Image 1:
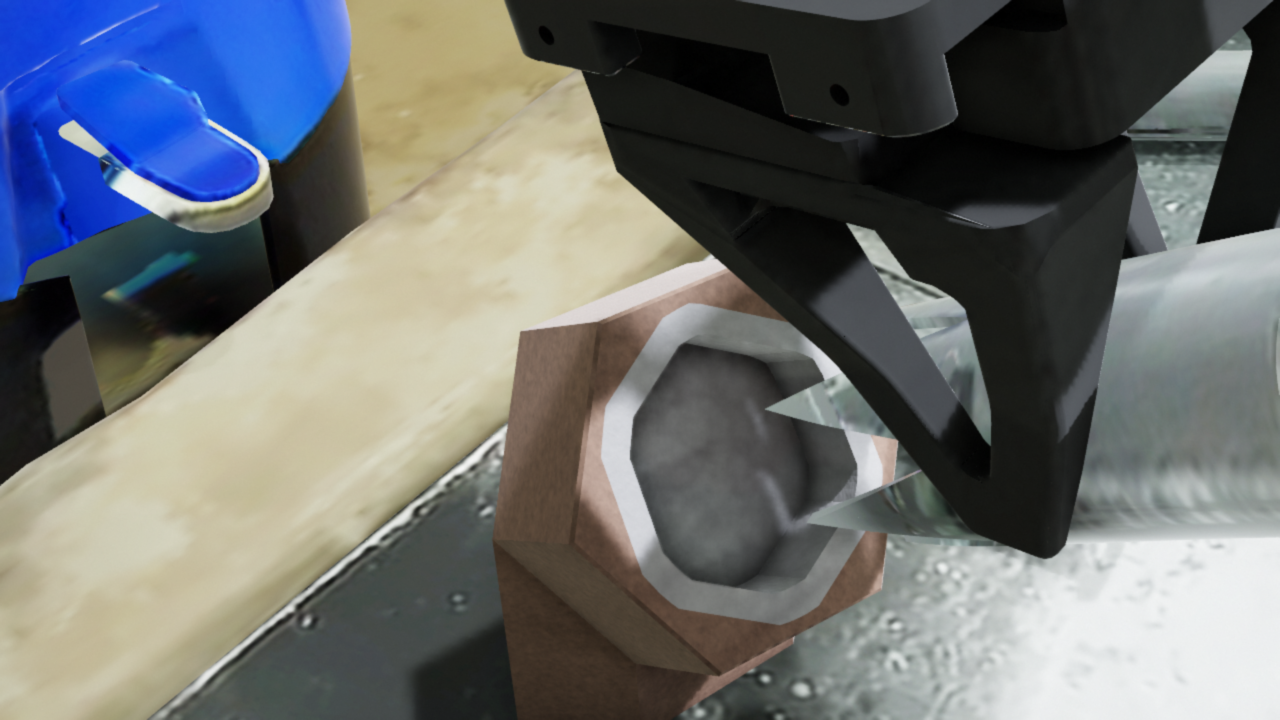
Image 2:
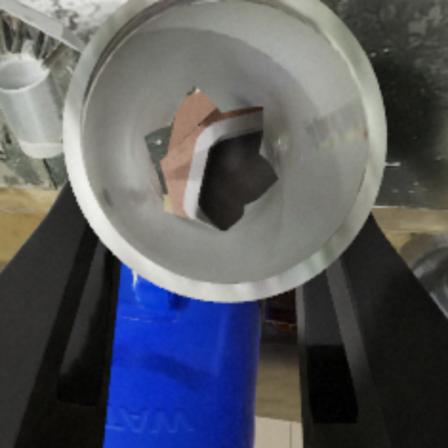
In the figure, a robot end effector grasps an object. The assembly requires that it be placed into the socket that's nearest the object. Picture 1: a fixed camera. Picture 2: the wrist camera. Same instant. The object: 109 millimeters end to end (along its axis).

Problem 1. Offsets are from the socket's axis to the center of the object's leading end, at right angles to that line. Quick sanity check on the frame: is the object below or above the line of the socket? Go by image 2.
Above
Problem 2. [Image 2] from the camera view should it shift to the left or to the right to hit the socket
to the right
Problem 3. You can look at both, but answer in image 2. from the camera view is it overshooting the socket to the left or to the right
to the left
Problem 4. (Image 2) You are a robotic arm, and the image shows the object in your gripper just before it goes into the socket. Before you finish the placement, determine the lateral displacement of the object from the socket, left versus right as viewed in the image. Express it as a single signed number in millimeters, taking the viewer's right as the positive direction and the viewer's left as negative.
-17.4 mm
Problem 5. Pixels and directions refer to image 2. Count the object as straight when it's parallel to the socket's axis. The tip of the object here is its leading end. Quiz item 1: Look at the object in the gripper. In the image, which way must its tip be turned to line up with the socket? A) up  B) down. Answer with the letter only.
B
